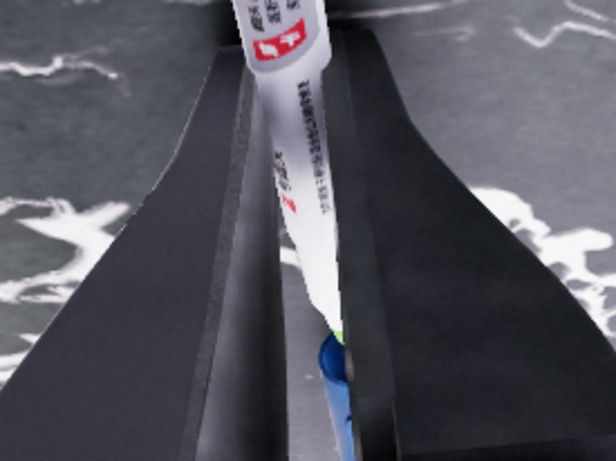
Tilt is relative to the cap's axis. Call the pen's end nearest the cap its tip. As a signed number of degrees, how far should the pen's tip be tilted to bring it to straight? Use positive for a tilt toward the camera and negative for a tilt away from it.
+1.6°
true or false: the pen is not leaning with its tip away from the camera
false
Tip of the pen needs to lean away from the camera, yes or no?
No
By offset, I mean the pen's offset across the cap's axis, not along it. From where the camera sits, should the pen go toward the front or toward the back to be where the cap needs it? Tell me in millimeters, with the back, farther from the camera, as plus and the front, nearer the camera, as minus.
-2.5 mm
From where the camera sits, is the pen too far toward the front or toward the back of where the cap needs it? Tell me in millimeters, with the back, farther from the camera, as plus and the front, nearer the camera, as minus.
+2.5 mm
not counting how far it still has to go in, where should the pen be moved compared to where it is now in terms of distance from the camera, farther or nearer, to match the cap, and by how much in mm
nearer, 2.5 mm
